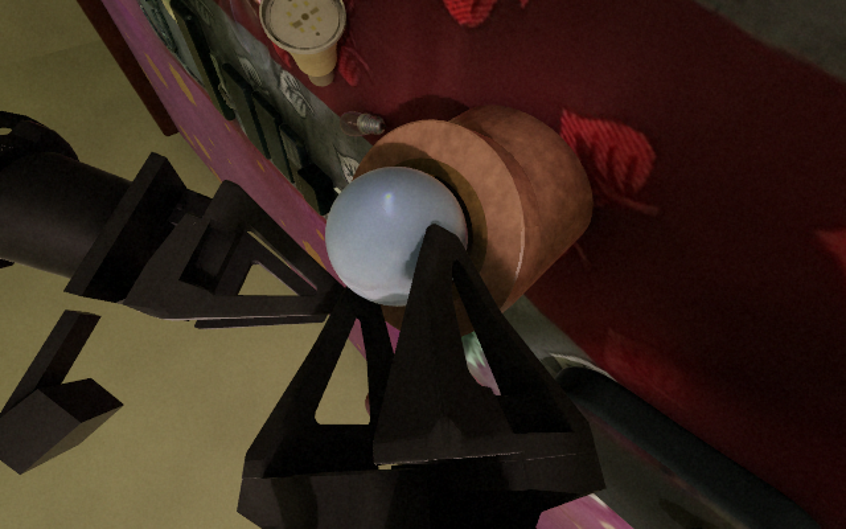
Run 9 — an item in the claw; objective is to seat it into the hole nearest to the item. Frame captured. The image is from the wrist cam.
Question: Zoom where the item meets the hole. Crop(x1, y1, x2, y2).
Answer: crop(340, 110, 570, 340)
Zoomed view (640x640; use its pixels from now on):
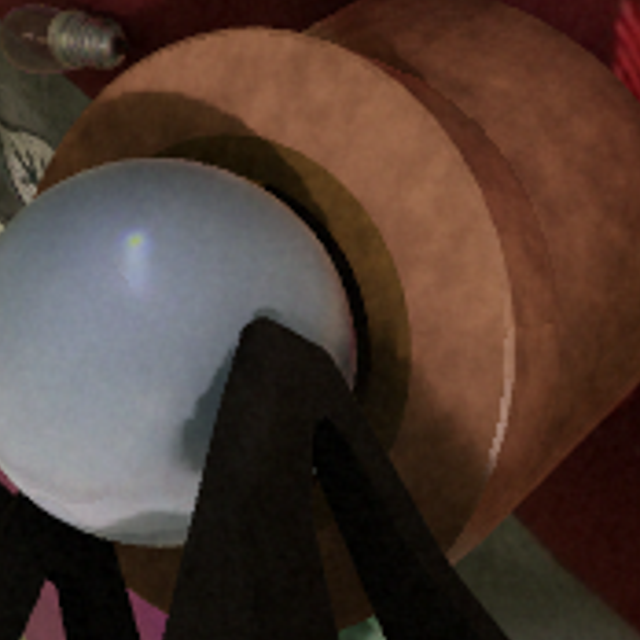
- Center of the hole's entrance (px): [215, 348]
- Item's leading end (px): [206, 347]
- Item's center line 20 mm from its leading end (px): [126, 359]
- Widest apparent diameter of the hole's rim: 340 px
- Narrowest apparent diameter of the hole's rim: 279 px
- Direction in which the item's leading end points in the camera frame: [0.58, -0.16, 0.80]
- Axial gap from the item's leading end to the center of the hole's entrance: 10.0 mm
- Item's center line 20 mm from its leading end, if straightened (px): [127, 356]
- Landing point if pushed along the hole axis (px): [240, 344]

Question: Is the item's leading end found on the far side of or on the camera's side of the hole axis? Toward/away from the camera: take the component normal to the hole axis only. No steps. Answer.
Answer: Camera's side
